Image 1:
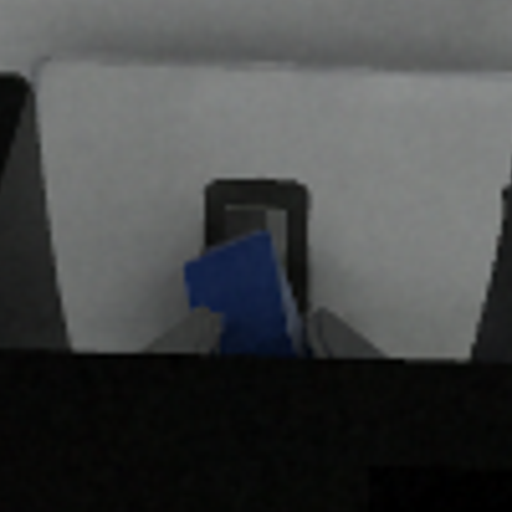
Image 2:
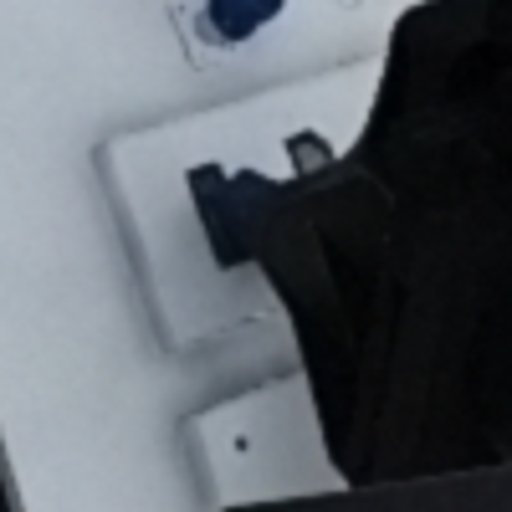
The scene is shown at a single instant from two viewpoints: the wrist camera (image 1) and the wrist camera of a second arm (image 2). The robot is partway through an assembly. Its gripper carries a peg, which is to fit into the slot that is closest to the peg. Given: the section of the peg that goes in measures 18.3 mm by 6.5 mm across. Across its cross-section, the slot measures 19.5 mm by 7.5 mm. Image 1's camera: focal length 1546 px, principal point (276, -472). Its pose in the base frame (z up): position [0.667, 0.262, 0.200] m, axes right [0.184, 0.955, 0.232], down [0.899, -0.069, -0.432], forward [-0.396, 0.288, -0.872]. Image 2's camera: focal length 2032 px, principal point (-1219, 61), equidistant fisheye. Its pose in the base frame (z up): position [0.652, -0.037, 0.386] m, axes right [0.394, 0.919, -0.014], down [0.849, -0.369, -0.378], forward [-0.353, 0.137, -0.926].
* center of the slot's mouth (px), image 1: (255, 300)
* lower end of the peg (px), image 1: (262, 323)
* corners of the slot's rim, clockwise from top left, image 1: (224, 202), (289, 204), (288, 401), (220, 401)
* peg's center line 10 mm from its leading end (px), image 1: (262, 351)
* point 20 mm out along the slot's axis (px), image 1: (300, 300)
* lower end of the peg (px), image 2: (231, 219)
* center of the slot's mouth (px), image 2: (219, 214)
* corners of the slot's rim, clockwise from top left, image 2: (194, 179), (215, 172), (244, 250), (223, 258)
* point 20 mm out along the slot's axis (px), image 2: (269, 185)
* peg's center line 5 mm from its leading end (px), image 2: (241, 218)
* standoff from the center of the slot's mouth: 3.3 mm
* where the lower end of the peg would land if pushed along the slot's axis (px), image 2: (223, 223)
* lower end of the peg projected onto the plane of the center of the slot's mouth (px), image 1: (255, 322)
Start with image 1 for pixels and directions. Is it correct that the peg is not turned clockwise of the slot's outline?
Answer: Yes
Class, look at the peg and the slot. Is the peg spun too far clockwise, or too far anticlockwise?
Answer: anticlockwise
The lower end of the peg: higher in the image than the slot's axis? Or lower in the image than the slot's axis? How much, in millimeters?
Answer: 2.2 mm lower
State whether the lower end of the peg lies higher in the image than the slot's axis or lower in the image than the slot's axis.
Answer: lower
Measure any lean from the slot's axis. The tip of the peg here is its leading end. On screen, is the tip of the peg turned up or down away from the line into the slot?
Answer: up
